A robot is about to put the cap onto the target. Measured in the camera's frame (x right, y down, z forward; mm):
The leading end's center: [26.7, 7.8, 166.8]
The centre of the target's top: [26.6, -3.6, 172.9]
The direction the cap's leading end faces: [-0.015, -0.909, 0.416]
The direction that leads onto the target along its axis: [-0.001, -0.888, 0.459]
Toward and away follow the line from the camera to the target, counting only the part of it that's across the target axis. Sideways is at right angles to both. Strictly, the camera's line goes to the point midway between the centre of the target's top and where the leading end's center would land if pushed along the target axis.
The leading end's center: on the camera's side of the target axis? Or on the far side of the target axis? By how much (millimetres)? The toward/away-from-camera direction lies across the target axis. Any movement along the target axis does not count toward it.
0.2 mm to the camera's side
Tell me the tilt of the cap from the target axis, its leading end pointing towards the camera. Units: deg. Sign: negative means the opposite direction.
3
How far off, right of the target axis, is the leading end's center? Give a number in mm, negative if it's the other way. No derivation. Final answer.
0.1
